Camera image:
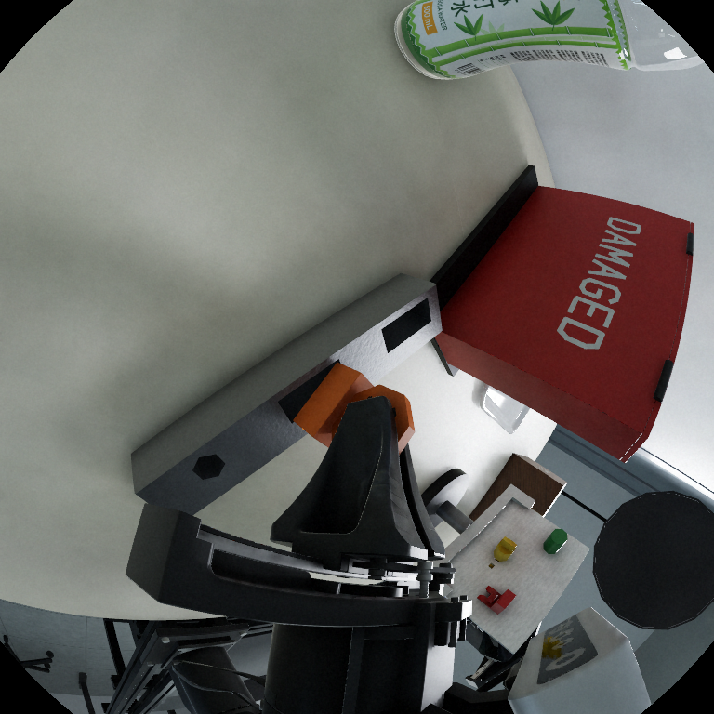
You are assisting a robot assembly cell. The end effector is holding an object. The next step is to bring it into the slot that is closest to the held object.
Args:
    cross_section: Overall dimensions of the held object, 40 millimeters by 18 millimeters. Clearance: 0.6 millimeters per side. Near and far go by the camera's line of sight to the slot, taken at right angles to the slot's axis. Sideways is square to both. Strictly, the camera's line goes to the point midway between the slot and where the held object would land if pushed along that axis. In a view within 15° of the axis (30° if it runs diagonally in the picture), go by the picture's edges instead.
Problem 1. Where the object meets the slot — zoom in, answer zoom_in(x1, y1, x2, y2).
zoom_in(240, 310, 470, 540)
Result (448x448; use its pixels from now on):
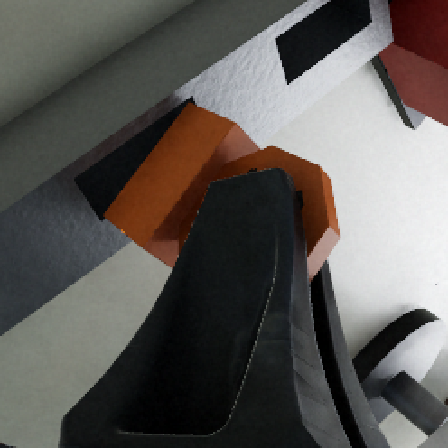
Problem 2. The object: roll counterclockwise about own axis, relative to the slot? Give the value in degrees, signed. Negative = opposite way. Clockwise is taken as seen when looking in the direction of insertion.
+16
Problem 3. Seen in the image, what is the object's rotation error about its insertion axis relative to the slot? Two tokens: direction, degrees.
anticlockwise 16
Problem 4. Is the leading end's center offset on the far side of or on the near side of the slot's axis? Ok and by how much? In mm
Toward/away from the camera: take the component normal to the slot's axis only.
Far side, 4.9 mm
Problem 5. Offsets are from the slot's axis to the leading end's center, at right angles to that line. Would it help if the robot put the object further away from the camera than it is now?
No
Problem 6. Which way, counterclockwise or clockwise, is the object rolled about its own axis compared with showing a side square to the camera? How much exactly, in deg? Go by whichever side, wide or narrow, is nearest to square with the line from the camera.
Clockwise, 7°
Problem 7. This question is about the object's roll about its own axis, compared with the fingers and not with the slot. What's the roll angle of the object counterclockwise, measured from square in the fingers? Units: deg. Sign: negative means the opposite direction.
+1
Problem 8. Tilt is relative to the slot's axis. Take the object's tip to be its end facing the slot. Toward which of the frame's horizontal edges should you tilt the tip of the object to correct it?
Toward the top edge
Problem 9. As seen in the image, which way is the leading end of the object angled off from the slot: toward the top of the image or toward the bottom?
bottom
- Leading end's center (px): (164, 174)
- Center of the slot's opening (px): (146, 159)
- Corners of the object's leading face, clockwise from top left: (188, 101), (222, 135), (142, 243), (102, 215)
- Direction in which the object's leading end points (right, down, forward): [-0.62, -0.23, 0.75]
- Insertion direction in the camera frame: [-0.59, -0.39, 0.71]
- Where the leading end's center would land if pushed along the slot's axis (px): (156, 166)
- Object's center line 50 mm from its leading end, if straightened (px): (276, 276)
